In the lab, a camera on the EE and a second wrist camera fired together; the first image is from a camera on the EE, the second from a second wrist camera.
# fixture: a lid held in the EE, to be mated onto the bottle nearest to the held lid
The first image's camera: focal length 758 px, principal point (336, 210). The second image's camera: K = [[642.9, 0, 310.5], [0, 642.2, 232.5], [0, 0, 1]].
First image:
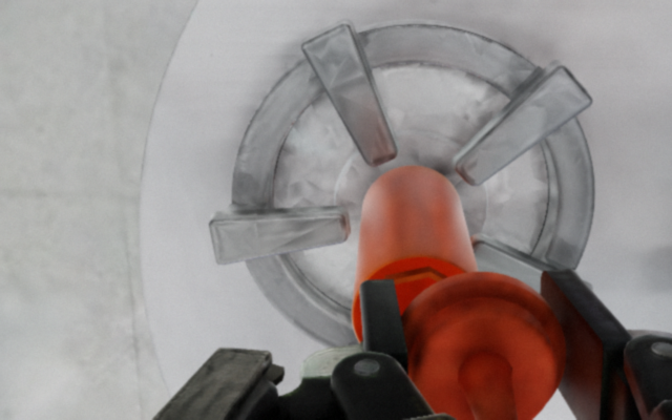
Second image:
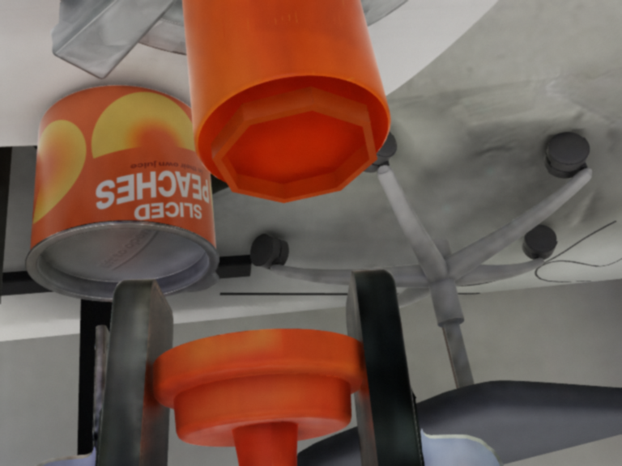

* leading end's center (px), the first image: (475, 348)
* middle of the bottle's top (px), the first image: (419, 324)
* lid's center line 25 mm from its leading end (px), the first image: (500, 412)
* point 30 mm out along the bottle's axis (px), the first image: (427, 389)
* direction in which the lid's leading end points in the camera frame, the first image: [0.00, -0.28, 0.96]
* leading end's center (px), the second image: (261, 358)
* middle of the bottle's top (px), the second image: (297, 159)
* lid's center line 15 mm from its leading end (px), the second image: (265, 451)
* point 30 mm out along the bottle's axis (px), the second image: (321, 318)
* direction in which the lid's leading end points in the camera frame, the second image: [-0.08, -0.90, 0.42]
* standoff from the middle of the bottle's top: 31.7 mm
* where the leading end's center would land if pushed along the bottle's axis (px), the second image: (244, 197)
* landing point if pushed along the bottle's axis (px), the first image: (460, 284)

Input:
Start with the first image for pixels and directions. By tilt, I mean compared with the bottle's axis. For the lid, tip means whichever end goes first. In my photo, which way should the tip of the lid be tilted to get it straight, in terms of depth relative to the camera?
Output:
Toward the camera

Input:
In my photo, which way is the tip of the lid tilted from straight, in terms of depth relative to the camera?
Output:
Away from the camera

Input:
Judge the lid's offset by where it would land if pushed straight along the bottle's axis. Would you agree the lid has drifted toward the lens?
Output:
Yes

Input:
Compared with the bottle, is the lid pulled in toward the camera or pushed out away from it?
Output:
Pulled in

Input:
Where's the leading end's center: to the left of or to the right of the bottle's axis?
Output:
right

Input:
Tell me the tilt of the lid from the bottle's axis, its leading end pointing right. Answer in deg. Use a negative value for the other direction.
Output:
-4

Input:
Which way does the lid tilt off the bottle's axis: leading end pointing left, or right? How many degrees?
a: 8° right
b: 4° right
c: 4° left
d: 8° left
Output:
c
